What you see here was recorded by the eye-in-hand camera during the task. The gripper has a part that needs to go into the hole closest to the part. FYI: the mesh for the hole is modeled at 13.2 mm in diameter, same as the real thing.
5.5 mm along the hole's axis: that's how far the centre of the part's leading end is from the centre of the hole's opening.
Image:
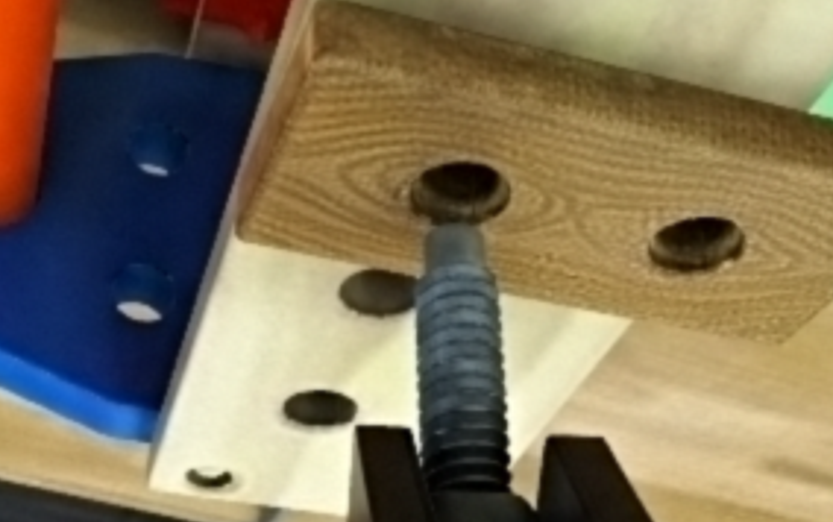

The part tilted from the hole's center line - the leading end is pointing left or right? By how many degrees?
1° left
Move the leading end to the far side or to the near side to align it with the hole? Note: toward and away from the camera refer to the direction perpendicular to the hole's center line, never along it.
Near side
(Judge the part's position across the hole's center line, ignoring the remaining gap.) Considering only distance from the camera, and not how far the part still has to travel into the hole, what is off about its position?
It is too far from the camera
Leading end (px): [453, 239]
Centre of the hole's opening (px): [458, 195]
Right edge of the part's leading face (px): [485, 237]
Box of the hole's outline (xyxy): [409, 164, 507, 225]
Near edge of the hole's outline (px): [457, 164]
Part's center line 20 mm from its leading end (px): [460, 365]
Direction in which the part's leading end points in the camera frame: [0.02, -0.88, 0.48]
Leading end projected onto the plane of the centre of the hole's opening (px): [452, 206]
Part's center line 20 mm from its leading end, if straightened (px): [457, 365]
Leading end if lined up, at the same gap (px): [459, 228]
